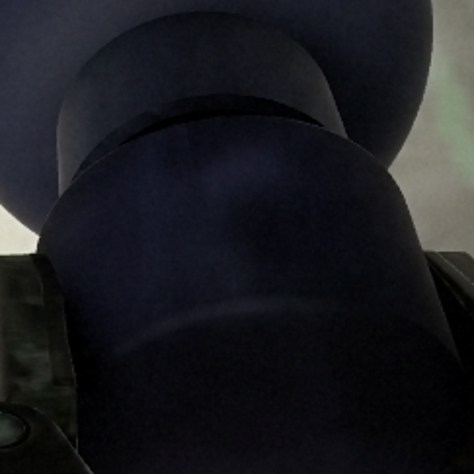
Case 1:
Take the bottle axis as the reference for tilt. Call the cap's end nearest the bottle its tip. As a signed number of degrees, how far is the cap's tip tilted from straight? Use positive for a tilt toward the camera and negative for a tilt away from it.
+10°
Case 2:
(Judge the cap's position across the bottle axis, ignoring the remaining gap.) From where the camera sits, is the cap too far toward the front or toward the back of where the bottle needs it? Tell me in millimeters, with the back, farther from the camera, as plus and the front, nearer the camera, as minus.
-2.3 mm
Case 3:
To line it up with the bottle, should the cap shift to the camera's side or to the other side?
the other side
